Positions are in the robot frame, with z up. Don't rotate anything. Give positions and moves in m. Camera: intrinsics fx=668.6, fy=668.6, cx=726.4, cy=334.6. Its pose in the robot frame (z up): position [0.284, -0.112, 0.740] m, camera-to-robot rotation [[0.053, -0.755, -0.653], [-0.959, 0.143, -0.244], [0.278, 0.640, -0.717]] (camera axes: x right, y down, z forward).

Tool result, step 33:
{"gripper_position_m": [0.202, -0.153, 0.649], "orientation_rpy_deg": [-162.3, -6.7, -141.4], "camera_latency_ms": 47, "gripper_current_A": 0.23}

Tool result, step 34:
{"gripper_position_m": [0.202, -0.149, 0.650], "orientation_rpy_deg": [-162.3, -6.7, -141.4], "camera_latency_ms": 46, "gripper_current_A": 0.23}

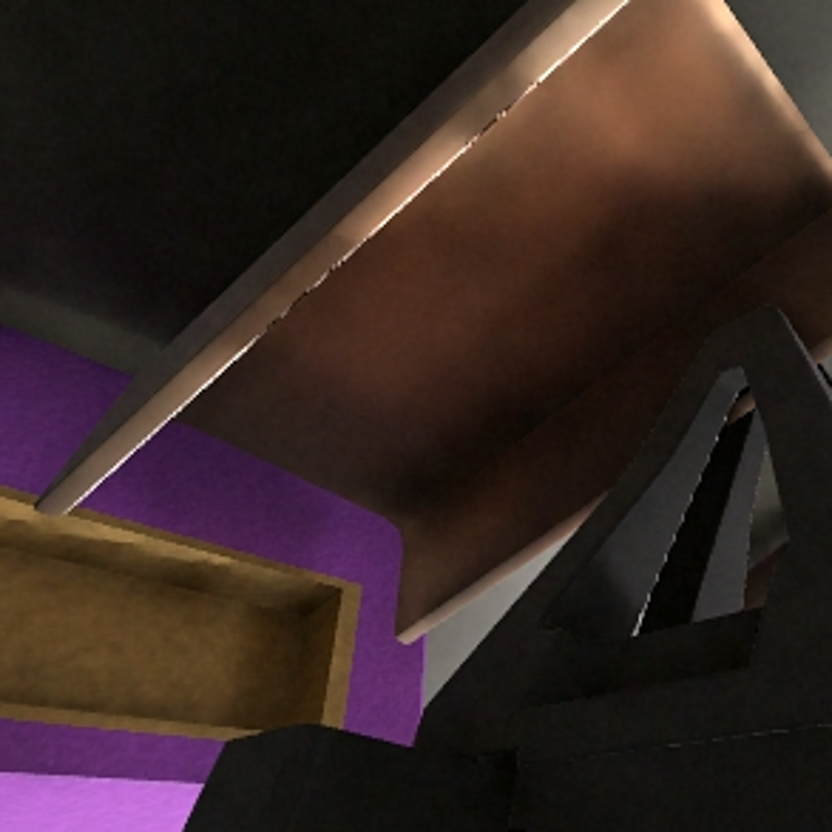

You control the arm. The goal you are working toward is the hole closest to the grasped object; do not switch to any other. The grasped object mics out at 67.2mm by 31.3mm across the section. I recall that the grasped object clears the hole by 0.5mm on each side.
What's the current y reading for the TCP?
-0.149
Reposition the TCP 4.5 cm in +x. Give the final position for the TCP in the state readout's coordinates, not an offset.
[0.247, -0.149, 0.650]
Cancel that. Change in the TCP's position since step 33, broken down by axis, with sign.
[0.000, 0.004, 0.001]
